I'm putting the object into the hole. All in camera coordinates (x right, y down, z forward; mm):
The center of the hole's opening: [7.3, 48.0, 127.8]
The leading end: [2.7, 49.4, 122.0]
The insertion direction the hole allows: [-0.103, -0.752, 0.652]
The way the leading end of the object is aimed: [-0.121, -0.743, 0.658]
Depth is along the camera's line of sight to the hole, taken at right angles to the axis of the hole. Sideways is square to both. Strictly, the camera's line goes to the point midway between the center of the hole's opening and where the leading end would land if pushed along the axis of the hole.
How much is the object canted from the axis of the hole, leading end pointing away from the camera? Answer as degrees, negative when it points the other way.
+1
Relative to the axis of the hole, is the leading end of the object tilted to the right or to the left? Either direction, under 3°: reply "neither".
neither
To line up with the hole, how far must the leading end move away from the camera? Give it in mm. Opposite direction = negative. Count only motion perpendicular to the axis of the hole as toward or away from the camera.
+3.8
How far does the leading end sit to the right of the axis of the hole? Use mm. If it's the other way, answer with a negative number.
-4.9
